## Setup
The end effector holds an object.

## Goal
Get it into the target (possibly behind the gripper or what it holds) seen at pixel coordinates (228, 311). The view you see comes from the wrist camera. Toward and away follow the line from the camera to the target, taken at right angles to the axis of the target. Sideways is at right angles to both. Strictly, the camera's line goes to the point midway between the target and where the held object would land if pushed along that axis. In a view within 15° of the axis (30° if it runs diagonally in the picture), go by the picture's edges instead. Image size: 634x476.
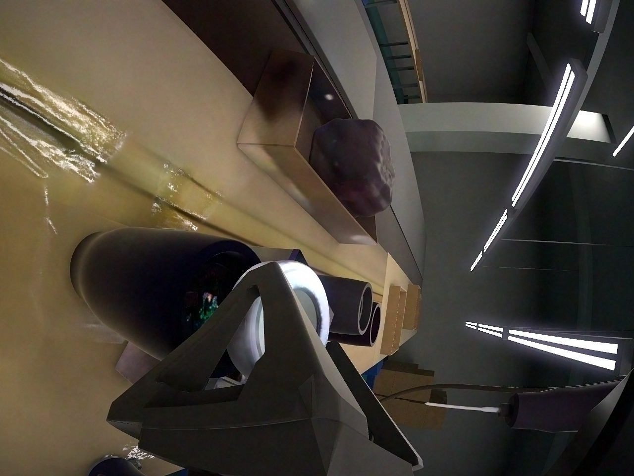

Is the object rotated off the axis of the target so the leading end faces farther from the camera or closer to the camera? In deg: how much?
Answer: Farther, 11 deg

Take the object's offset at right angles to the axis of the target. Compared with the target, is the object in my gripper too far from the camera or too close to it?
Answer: It's too far from the camera.

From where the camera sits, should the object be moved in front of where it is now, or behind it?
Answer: in front

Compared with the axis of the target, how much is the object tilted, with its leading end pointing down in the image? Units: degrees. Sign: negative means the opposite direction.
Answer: +5

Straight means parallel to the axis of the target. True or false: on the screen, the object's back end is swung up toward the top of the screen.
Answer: True
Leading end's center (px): [273, 322]
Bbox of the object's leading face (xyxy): [223, 261, 309, 382]
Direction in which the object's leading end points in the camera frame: [-0.83, 0.10, 0.55]
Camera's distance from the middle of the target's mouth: 15.0 cm
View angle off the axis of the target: 49 deg

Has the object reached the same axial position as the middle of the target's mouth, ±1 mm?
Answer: No
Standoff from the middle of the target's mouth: 24.4 mm
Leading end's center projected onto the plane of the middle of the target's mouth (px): [235, 313]
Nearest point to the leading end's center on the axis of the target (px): [267, 321]
